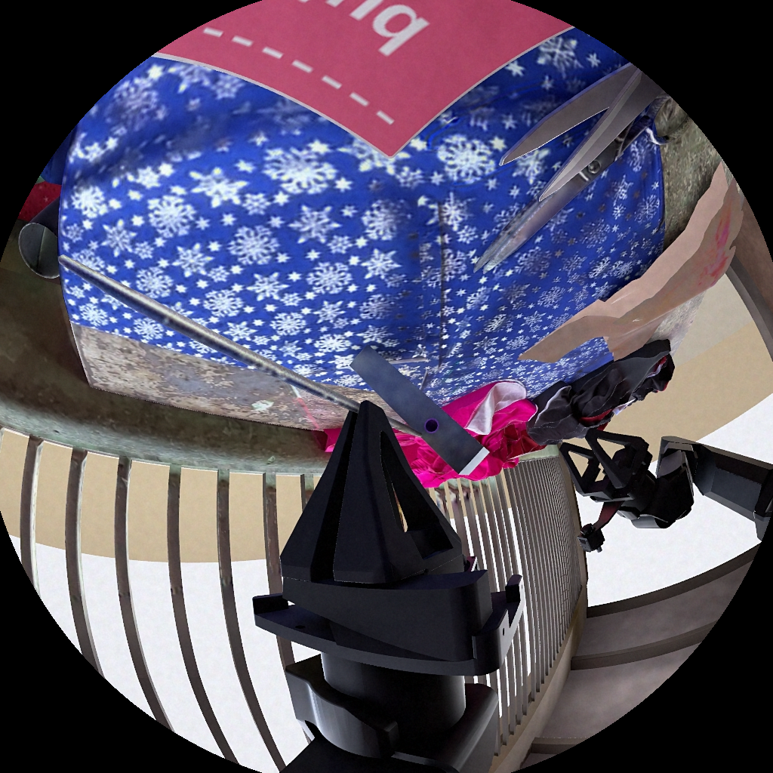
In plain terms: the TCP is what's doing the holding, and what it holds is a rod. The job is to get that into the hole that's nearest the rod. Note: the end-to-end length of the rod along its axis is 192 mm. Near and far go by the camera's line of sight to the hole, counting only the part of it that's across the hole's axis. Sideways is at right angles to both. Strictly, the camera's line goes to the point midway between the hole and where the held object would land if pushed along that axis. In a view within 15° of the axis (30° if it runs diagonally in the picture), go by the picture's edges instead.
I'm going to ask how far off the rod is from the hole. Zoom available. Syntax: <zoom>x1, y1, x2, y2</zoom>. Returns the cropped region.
<zoom>370, 390, 470, 490</zoom>
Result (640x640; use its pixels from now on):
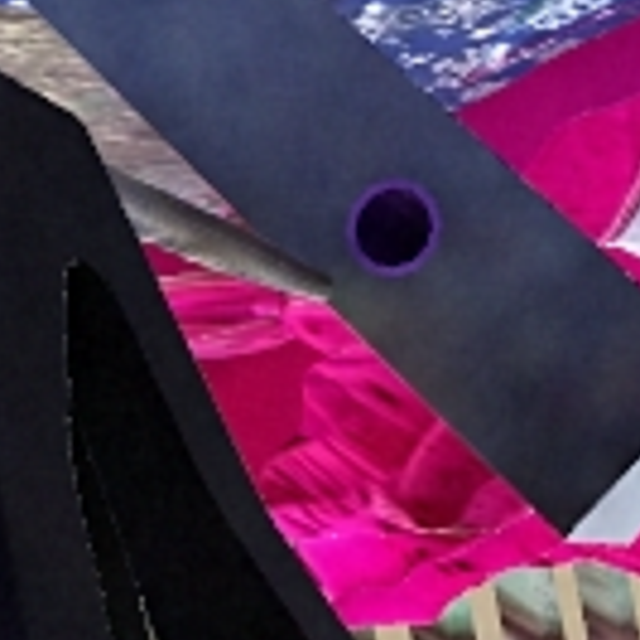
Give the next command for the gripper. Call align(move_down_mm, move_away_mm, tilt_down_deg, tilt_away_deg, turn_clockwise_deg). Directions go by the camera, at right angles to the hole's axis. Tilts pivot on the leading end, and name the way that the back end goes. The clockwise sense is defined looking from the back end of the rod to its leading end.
align(-8.7, -3.2, -1, -6, 0)
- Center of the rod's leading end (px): (325, 289)
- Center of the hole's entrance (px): (393, 227)
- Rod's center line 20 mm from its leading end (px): (232, 249)
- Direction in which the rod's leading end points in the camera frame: [0.53, 0.33, 0.78]
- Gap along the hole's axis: 0 mm
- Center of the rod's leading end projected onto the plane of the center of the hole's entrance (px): (326, 289)
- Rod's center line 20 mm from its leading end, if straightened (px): (253, 255)
